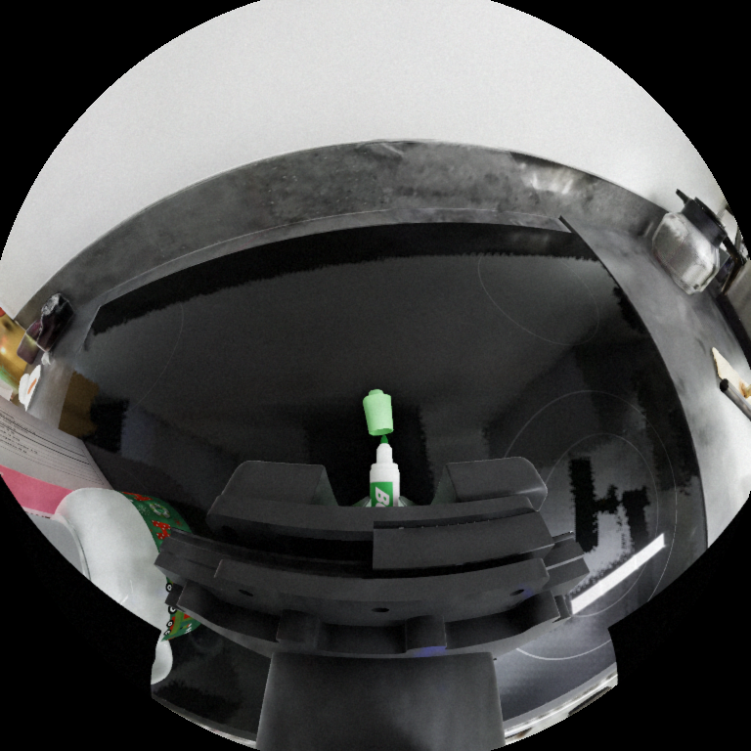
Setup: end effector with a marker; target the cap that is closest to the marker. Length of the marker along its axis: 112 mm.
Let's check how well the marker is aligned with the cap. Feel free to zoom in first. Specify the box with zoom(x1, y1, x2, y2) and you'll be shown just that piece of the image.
zoom(340, 390, 440, 490)
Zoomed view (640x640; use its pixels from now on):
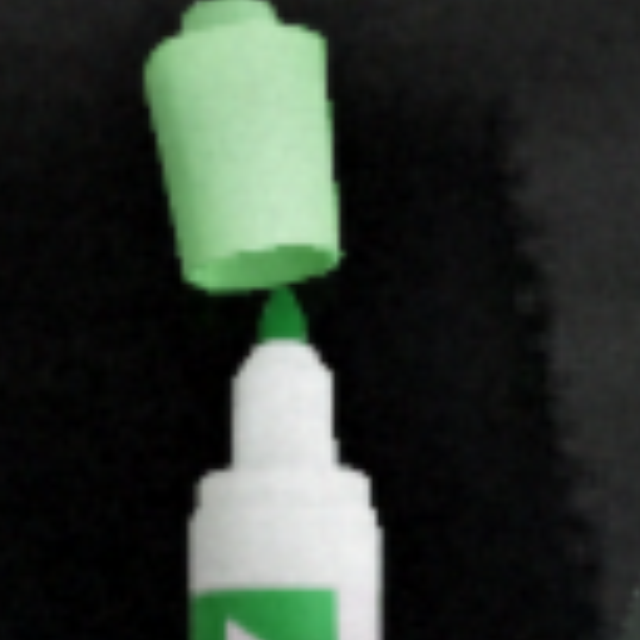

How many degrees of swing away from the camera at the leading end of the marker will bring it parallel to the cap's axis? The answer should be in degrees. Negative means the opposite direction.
-2

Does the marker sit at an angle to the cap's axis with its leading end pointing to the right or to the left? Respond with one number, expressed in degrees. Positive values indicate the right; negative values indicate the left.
7

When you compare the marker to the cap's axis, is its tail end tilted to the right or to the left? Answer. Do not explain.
left

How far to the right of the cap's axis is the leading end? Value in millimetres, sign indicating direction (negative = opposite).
2

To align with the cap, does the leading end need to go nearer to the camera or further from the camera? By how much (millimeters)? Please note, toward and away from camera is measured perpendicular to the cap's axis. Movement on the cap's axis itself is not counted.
Unclear from this view: probably between 5 mm nearer and 6 mm further. A closer look or another angle would help.
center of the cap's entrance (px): (262, 268)
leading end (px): (282, 289)
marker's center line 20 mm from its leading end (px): (284, 489)
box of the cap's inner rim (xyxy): [192, 246, 332, 288]
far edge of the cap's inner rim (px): (265, 286)
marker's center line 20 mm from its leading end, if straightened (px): (311, 488)
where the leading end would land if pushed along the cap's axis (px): (278, 261)
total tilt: 8°
